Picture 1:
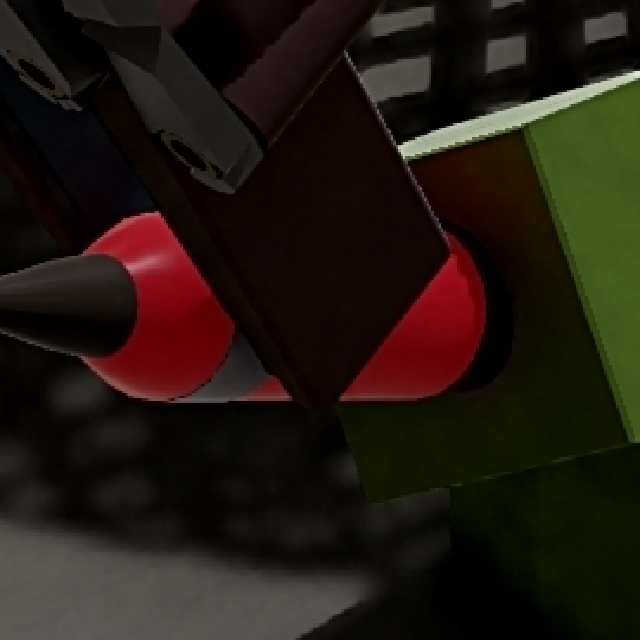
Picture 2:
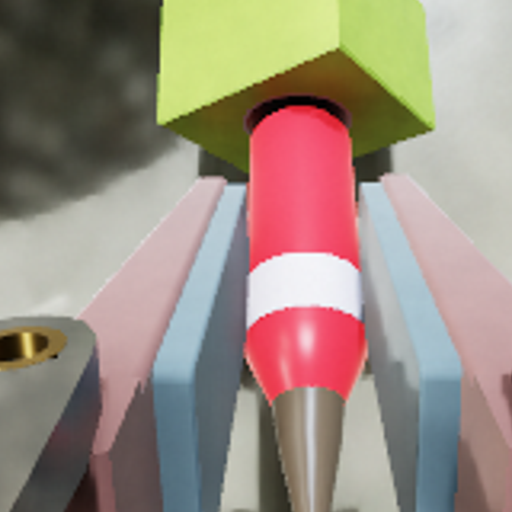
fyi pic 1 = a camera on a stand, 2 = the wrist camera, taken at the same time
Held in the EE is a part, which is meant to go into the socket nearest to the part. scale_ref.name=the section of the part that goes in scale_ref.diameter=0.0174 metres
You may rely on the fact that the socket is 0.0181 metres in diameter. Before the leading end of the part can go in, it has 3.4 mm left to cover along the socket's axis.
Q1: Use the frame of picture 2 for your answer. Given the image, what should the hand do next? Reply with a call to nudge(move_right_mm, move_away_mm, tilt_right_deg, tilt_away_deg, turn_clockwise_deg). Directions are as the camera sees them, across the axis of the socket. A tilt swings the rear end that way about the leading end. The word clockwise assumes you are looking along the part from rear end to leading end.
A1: nudge(-0.4, 0.6, 0, 18, 0)
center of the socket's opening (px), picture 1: (443, 304)
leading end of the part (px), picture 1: (424, 310)
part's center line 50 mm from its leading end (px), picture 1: (110, 305)
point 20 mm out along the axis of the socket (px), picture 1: (308, 361)
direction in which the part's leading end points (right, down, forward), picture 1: [0.61, 0.01, 0.79]
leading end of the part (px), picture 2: (299, 138)
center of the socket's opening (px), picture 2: (297, 123)
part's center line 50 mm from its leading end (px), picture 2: (308, 390)
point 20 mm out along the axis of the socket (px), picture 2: (299, 226)
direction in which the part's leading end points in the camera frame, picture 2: [-0.01, -0.78, 0.62]
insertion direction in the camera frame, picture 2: [-0.02, -0.94, 0.34]
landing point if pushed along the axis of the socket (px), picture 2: (299, 121)
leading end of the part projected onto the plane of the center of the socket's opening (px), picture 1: (447, 300)
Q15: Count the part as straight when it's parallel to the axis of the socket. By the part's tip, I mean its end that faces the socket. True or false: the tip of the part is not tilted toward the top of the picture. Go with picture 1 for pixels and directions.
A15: True
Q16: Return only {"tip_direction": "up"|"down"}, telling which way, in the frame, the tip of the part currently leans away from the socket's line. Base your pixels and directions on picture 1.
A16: {"tip_direction": "down"}
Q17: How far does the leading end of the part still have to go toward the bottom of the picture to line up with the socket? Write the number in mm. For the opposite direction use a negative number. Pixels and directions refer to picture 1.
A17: 0
